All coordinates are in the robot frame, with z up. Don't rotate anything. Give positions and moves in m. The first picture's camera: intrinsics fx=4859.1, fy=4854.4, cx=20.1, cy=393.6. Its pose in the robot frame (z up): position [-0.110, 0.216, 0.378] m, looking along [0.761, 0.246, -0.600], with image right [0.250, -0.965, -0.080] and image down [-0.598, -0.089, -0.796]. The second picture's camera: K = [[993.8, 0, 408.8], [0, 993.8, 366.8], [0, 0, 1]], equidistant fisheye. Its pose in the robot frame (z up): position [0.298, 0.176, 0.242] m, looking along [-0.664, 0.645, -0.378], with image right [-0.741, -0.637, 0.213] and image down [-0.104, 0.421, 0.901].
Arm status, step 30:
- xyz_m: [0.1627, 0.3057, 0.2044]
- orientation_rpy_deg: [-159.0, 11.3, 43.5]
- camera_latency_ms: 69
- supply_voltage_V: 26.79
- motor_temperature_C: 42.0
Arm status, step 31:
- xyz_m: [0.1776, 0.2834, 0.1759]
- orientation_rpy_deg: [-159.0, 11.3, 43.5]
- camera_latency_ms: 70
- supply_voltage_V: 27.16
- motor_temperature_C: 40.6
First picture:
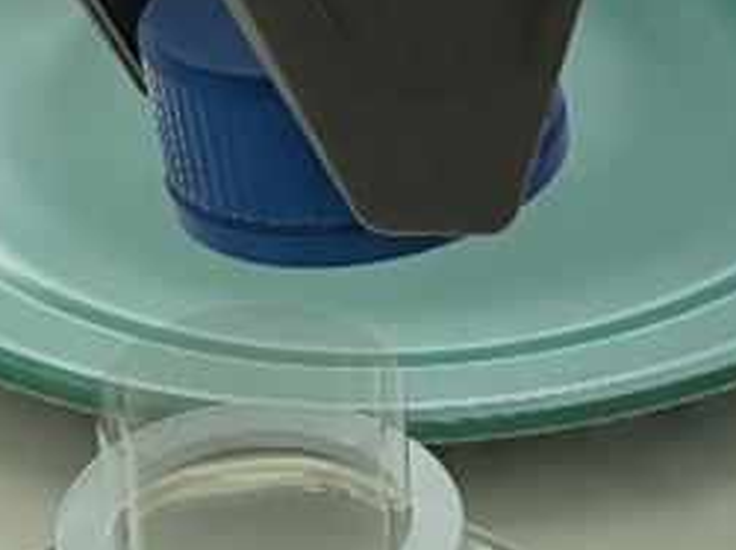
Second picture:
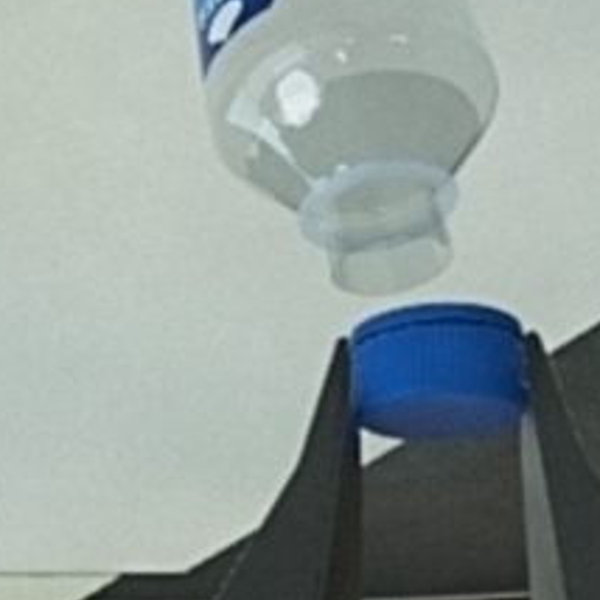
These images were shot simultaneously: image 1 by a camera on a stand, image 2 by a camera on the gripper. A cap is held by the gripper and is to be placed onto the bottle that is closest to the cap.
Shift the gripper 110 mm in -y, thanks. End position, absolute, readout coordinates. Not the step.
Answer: [0.1776, 0.1734, 0.1759]

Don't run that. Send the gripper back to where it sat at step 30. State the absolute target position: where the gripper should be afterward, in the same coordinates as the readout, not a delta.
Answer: [0.1627, 0.3057, 0.2044]
